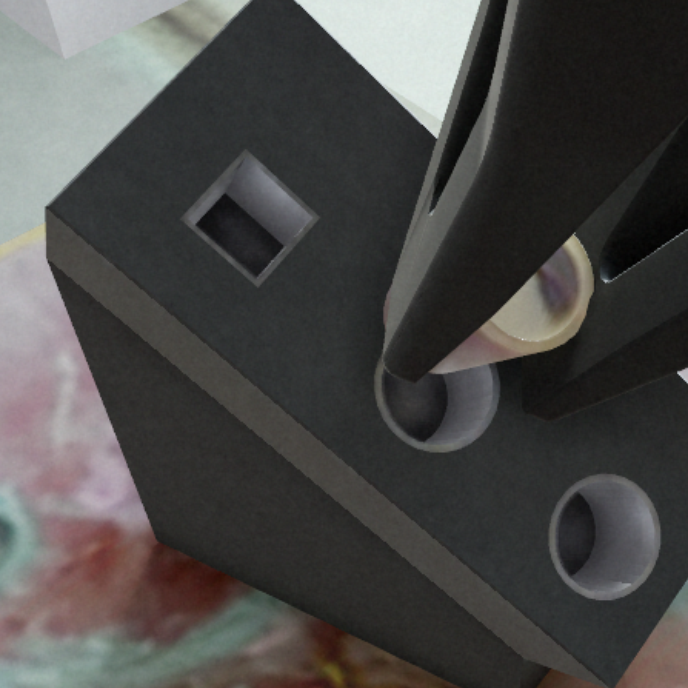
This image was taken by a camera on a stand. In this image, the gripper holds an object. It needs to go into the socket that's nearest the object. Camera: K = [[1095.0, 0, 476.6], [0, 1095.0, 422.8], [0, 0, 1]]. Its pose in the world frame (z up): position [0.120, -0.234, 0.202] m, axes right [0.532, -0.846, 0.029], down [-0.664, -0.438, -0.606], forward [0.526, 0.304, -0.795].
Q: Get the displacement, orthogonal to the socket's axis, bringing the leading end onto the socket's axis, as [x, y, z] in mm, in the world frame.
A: [-4.7, -4.2, -4.6]

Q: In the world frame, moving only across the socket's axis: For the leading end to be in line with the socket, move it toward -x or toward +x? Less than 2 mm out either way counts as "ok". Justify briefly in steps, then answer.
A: Move toward the bottom of the picture ≈ 7.6 mm, along [-0.41, -0.67, -0.62]
Move away from the viewer ≈ -1.8 mm, along [0.87, -0.48, -0.06]
x: 7.6 × -0.41 + -1.8 × 0.87 = -4.7 mm
So: -x

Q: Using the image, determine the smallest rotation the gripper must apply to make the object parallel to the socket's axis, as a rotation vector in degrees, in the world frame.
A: [-1, 1, 0]

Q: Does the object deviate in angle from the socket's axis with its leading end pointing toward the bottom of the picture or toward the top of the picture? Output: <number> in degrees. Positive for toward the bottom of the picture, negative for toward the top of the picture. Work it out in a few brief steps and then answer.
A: Leading end at (436,317)
20 mm back along its center line: (502,292)
If it were straight, that would be at (502,288)
The difference has a component of 3.7 px toward the bottom of the picture
At about 10.1 px/mm, that's 3.7 / 10.1 = 0.4 mm
Its tail end leans asin(0.4 / 20) = 1° that way, so its leading end points toward the top of the picture
So: -1
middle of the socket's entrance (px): (438,386)
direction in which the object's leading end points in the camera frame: [-0.36, 0.03, 0.93]
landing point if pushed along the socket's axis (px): (430,320)
